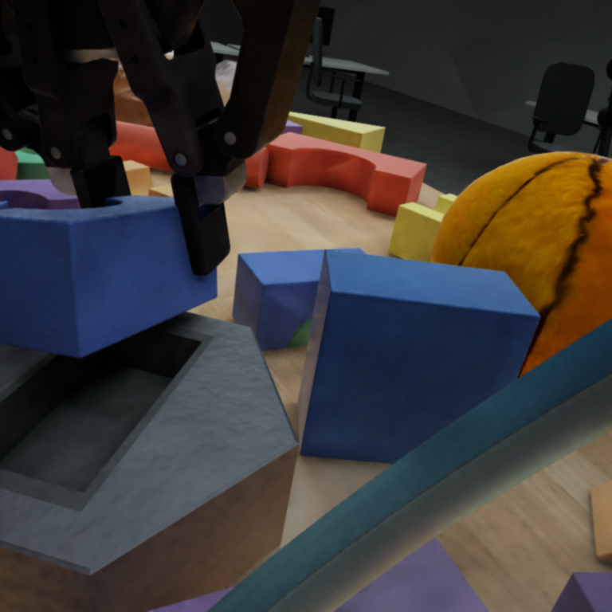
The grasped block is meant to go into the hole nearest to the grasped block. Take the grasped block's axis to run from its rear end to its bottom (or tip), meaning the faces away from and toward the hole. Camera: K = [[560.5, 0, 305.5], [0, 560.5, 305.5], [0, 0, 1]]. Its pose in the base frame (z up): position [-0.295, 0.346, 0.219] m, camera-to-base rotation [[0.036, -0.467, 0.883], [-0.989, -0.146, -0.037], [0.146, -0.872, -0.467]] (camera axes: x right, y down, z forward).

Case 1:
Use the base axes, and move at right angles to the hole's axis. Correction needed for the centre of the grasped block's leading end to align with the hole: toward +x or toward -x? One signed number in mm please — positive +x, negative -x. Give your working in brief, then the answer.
Move to the right ≈ -6.7 mm, along [0.34, -0.94, 0.00]
Move away from the viewer ≈ -25.6 mm, along [0.94, 0.34, 0.00]
x: -6.7 × 0.34 + -25.6 × 0.94 = -26.3 mm
=> -26.3

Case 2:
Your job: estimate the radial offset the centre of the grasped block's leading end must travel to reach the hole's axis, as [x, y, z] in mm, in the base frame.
[-26.3, -2.5, 0.0]

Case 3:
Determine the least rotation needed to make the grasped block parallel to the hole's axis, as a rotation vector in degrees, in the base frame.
[7, -12, 0]

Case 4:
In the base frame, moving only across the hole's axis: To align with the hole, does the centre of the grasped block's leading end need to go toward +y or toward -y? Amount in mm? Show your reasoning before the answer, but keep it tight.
Move to the right ≈ -6.7 mm, along [0.34, -0.94, 0.00]
Move away from the viewer ≈ -25.6 mm, along [0.94, 0.34, 0.00]
y: -6.7 × -0.94 + -25.6 × 0.34 = -2.4 mm
=> -y, 2.4 mm

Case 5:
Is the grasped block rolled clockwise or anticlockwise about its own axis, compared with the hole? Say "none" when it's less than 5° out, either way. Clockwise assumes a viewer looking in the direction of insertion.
clockwise

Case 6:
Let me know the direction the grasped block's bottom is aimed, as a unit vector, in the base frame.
[-0.21, -0.13, -0.97]

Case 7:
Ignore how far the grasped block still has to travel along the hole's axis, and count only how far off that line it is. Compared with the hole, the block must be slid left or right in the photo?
Left

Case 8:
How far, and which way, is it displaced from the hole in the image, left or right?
6.7 mm right

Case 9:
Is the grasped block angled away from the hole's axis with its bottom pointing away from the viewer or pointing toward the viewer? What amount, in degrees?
toward, 14°

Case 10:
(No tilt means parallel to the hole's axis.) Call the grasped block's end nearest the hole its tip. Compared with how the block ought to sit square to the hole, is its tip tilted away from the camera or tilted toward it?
Toward it

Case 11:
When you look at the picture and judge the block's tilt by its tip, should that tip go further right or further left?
The tip should go further left.

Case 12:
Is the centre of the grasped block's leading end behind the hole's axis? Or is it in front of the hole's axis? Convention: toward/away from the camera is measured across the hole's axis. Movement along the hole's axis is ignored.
behind

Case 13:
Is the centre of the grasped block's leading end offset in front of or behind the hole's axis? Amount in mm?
behind, 25.6 mm
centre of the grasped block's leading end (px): (115,316)
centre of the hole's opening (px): (95,386)
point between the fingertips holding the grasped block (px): (165,261)
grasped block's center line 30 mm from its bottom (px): (109,228)
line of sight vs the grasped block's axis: 74°
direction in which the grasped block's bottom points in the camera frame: [-0.02, 0.96, 0.27]
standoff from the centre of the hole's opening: 10.0 mm
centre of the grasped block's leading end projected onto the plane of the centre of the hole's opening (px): (115,341)
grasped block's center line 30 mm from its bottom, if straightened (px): (114,234)
